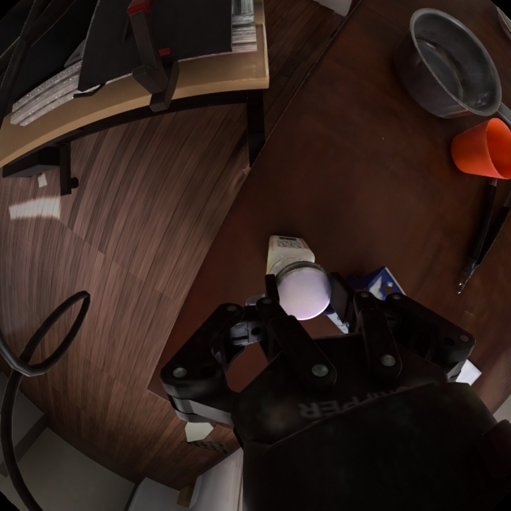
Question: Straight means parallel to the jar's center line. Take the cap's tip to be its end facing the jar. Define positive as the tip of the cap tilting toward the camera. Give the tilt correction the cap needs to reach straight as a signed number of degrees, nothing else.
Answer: -6
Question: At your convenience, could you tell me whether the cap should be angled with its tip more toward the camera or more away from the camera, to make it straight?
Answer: Away
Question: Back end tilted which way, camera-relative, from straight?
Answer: Away from the camera.
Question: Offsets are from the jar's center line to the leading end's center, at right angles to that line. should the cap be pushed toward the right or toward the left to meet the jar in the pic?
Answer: toward the left
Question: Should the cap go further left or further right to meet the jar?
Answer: left
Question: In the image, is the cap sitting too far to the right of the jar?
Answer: Yes
